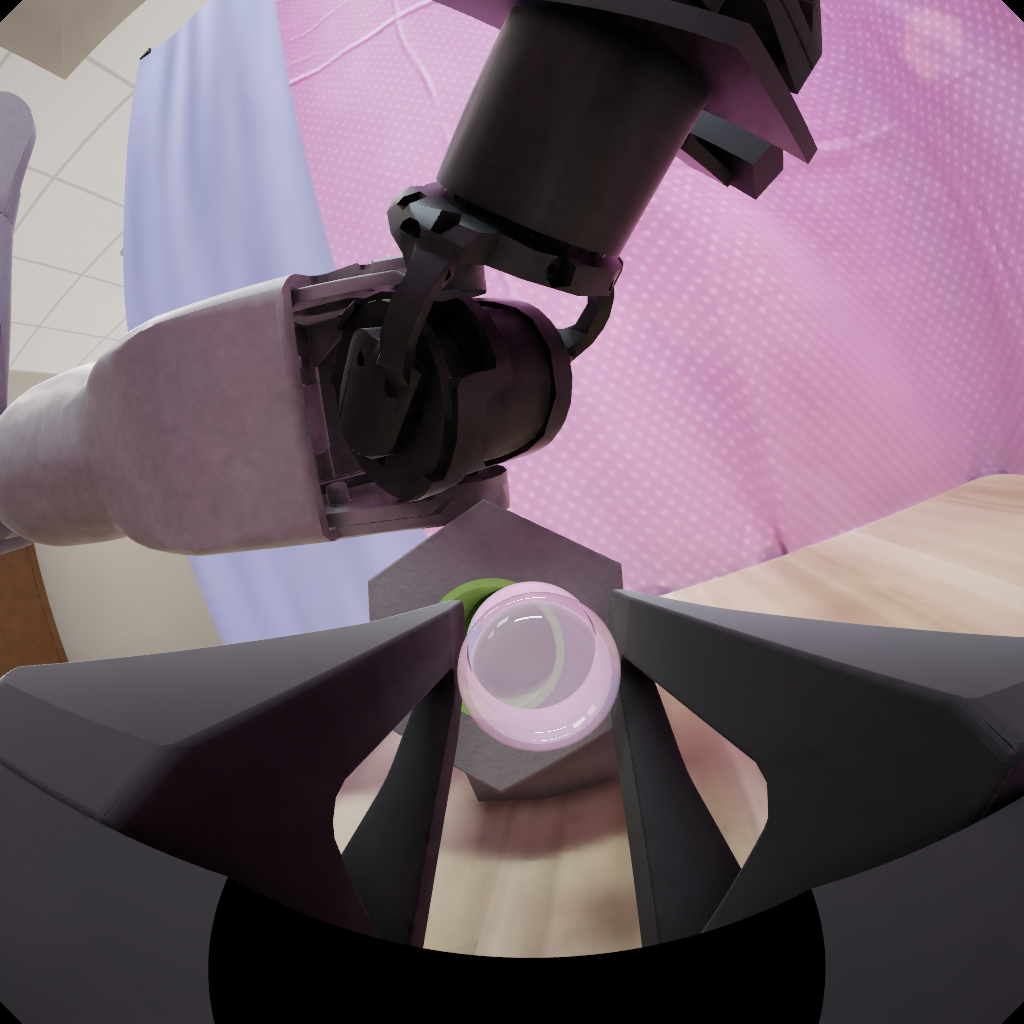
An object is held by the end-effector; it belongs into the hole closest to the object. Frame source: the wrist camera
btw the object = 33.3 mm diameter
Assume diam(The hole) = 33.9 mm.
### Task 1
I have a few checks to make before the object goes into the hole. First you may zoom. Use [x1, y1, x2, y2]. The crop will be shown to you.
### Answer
[360, 480, 710, 830]
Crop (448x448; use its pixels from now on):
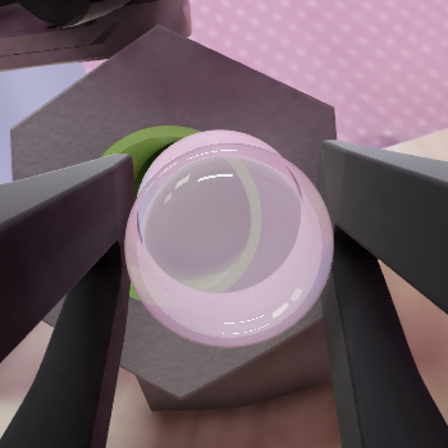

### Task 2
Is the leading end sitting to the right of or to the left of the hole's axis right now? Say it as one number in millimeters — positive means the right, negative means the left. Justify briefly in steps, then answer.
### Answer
Leading end at [219, 213], hole at [168, 217]
Gap along the axis ≈ 3.7 mm
Pushed straight in, it lands at [222, 211]
Its miss has a component of 54.0 px to the right
Scale that way ≈ 4.83 px/mm
Offset = 54.0 / 4.83 = 11.2 mm
Answer: +11.2

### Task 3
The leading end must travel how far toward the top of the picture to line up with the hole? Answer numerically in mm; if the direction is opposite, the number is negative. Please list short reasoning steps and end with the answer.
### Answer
Leading end at [219, 213], hole at [168, 217]
Gap along the axis ≈ 3.7 mm
Pushed straight in, it lands at [222, 211]
Its miss has a component of 7.3 px toward the top of the picture
Scale that way ≈ 4.81 px/mm
Offset = 7.3 / 4.81 = 1.5 mm
Answer: -1.5

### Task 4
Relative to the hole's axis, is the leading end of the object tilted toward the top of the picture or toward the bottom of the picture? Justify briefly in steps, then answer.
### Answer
Leading end at [219, 213]
50 mm back along its center line: [226, 245]
If it were straight, that would be at [165, 258]
The difference has a component of 14.0 px toward the top of the picture
At about 8.18 px/mm, that's 14.0 / 8.18 = 1.7 mm
Its back end leans asin(1.7 / 50) = 2° that way, so its leading end points toward the bottom of the picture
Answer: Down

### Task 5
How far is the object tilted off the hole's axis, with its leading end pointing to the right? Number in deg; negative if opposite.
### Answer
-8

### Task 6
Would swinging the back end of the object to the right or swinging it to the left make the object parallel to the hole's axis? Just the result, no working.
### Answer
Left
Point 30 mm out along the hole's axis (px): [128, 238]
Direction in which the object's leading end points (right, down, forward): [0.02, 0.20, 0.98]
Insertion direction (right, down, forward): [0.17, 0.16, 0.97]
